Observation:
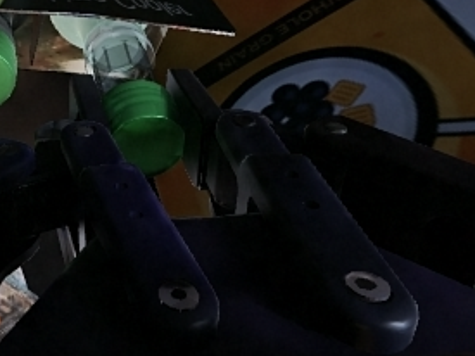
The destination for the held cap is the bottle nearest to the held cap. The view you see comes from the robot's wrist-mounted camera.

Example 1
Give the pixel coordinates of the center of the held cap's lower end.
[133, 112]
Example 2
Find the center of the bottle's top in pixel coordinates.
[127, 87]
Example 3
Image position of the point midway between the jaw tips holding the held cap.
[130, 100]
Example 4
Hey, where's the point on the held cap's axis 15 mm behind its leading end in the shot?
[143, 144]
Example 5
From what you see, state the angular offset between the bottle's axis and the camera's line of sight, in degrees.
36 degrees
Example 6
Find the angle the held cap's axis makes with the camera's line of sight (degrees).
40 degrees
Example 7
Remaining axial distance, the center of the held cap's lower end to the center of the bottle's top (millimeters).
18 mm
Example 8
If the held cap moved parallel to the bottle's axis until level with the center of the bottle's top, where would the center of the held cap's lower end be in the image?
[123, 79]
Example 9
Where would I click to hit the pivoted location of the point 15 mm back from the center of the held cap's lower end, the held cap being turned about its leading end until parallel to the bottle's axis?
[142, 143]
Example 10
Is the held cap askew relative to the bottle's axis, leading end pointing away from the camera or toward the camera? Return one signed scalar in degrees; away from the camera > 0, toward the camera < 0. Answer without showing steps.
-1
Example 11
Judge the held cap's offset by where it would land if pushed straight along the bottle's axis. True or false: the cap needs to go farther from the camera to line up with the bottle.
True
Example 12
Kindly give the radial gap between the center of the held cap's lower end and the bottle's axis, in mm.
4 mm
